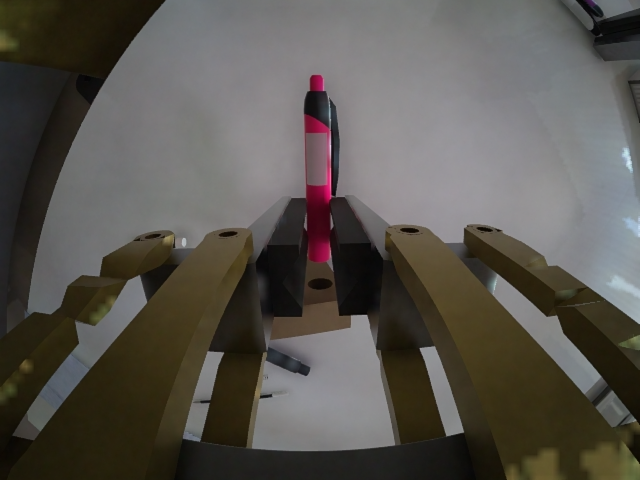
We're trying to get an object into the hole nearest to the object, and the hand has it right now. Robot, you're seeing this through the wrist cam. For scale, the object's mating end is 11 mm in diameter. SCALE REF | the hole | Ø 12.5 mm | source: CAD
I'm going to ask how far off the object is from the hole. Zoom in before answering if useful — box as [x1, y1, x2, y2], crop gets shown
[250, 170, 390, 310]
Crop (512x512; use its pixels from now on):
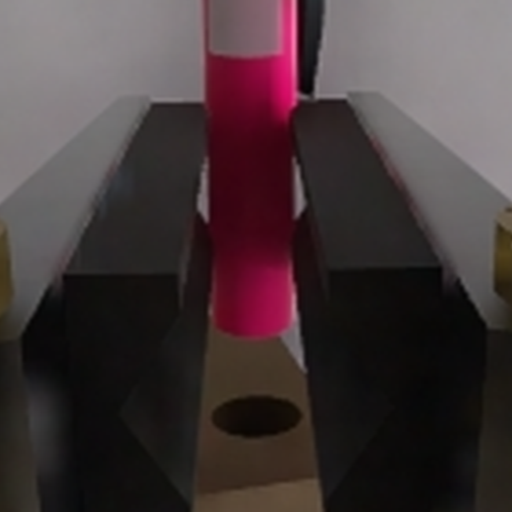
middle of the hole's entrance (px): [256, 415]
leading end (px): [253, 317]
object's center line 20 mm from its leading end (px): [251, 177]
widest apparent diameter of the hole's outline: 91 px
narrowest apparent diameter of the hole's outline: 42 px
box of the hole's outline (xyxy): [210, 395, 301, 437]
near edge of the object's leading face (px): [253, 338]
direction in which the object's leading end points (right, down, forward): [0.01, 0.90, 0.43]
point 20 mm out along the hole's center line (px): [251, 278]
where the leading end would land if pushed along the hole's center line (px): [256, 410]
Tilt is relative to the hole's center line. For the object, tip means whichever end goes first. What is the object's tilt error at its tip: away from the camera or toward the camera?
The tip is off by 6° away from the camera.
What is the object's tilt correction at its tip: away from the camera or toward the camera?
The tip needs 6° toward the camera.
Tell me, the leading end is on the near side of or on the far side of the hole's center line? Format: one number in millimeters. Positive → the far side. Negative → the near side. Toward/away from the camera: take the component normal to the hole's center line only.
2
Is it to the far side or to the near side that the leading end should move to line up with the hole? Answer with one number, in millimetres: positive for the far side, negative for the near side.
-2
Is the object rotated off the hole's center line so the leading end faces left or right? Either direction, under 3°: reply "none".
none
